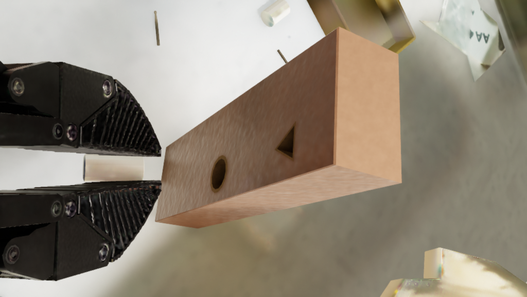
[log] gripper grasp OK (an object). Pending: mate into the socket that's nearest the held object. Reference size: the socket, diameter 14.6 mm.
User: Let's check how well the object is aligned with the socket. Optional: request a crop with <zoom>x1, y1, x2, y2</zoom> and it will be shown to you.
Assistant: <zoom>10, 50, 240, 280</zoom>
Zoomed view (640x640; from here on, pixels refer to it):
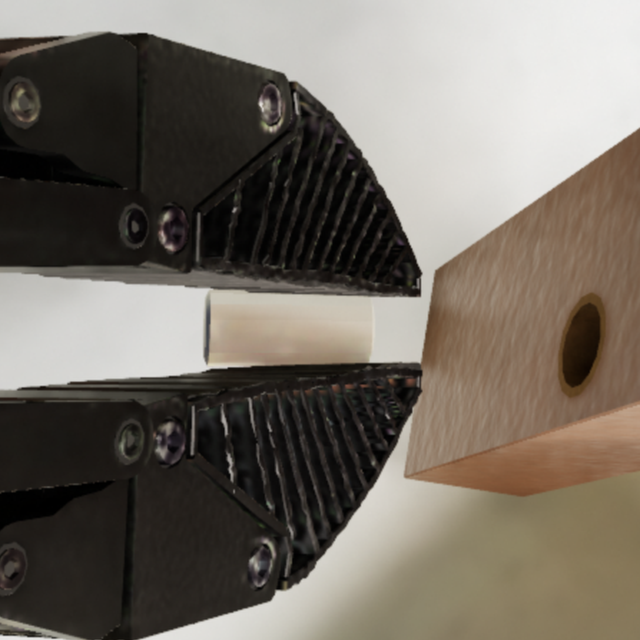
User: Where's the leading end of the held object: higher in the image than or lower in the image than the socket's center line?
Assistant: lower
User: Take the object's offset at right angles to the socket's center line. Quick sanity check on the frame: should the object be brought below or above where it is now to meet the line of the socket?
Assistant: Above
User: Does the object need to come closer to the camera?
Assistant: Yes.
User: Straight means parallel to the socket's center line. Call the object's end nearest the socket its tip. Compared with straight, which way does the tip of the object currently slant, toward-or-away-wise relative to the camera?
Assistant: Toward the camera
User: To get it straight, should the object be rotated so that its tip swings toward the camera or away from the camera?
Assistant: Away from the camera
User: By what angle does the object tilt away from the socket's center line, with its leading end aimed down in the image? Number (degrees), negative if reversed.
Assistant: -12
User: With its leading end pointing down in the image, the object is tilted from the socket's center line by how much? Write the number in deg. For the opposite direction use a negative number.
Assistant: -12
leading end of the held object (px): (369, 329)
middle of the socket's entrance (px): (580, 344)
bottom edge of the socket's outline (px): (571, 387)
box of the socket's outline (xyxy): [562, 302, 600, 387]
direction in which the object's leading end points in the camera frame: [0.91, 0.03, 0.42]
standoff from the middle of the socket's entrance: 32.3 mm
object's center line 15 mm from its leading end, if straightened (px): (277, 309)
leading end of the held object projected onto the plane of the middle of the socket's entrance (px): (548, 367)
